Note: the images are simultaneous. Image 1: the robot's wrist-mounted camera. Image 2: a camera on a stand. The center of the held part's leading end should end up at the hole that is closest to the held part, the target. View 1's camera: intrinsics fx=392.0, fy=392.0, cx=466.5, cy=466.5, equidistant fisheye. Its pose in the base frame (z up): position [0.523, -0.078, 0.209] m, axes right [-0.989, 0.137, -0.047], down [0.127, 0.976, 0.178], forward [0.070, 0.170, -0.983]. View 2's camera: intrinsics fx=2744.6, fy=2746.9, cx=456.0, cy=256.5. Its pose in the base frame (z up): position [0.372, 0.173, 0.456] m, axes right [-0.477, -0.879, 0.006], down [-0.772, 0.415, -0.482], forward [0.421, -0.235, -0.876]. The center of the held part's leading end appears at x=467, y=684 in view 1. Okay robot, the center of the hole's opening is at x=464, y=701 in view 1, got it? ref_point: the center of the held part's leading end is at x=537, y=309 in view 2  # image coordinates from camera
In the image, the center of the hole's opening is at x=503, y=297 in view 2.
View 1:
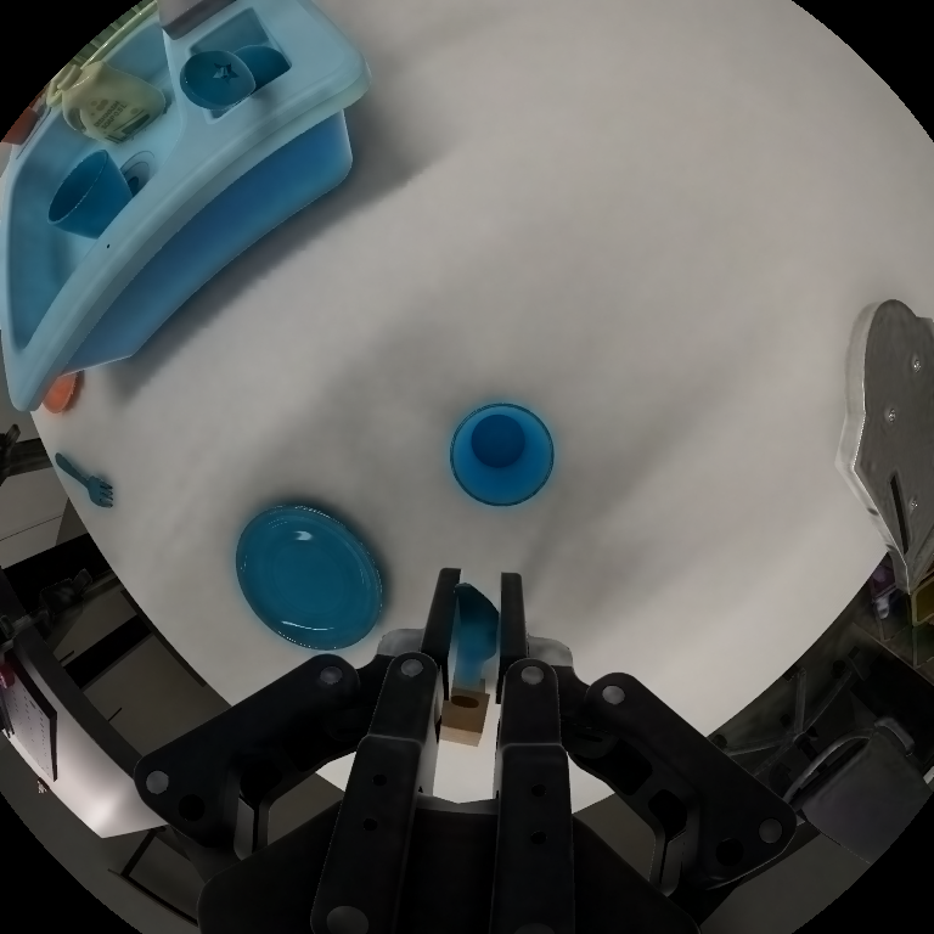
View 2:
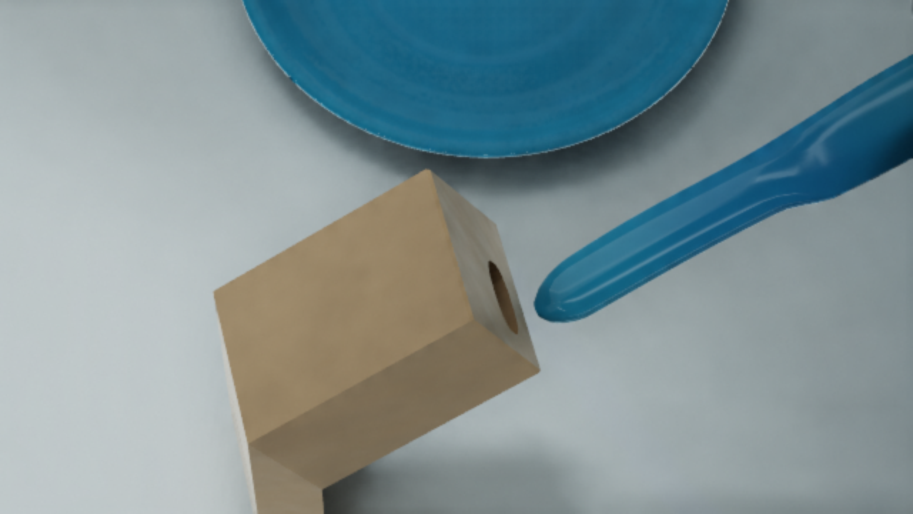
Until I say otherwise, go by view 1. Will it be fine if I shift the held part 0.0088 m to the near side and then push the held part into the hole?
Not yet. Swing the held part's tail end 3° to the far side, pivoting on its leading end. Then make that move, and guide it straight in.
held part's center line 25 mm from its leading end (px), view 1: x=468, y=671
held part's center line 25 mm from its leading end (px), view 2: x=664, y=238
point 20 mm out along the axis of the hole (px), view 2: x=607, y=239
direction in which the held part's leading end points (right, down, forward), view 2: [-0.81, 0.47, 0.35]
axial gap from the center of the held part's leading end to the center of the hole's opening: 0.0018 m
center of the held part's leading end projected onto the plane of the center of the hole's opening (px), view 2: x=528, y=314
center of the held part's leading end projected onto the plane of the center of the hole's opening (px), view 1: x=466, y=686
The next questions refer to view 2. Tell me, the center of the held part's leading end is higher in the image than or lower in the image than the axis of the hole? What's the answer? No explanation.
lower
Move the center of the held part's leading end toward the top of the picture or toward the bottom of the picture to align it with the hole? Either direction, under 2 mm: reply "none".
up
